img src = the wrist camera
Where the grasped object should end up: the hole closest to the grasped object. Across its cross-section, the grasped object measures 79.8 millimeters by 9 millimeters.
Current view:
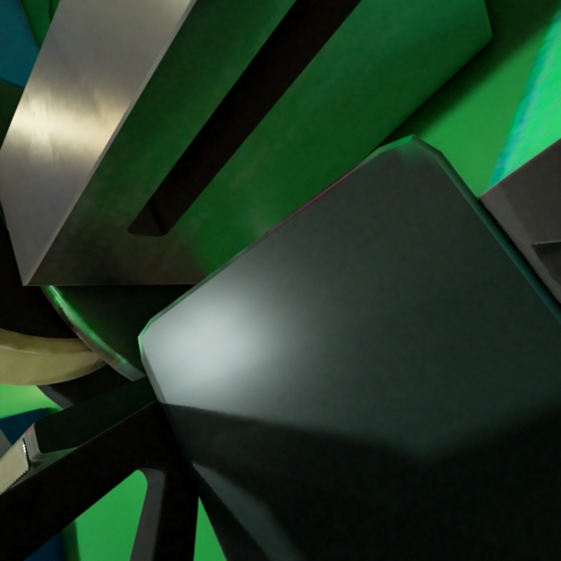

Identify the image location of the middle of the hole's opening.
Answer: (230, 127)
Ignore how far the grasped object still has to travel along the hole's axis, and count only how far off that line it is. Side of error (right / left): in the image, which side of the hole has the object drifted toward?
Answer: Left
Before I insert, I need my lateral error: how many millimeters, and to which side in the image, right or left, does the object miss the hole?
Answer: 8 mm, left
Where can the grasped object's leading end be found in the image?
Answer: (257, 244)
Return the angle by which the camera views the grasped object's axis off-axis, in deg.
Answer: 69
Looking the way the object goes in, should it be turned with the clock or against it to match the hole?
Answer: Against it
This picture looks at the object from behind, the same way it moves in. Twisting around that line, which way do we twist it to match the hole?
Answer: Counterclockwise.
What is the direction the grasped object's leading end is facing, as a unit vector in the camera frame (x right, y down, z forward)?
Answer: [-0.47, -0.85, 0.25]
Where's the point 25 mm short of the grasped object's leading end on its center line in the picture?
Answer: (312, 344)
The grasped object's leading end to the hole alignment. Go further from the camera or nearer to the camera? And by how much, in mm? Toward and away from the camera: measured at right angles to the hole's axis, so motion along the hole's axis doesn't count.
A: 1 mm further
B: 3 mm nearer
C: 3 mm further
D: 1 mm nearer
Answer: B
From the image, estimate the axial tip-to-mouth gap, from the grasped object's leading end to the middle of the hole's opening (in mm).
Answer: 29
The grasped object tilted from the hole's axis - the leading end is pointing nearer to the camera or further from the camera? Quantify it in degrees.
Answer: 5° nearer
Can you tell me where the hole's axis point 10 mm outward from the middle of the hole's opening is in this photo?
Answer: (247, 157)
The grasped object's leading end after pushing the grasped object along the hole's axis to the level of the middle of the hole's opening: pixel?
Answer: (206, 151)
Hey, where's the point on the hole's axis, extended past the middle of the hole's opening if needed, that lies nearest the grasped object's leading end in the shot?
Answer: (285, 221)
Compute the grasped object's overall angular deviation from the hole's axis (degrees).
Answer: 5
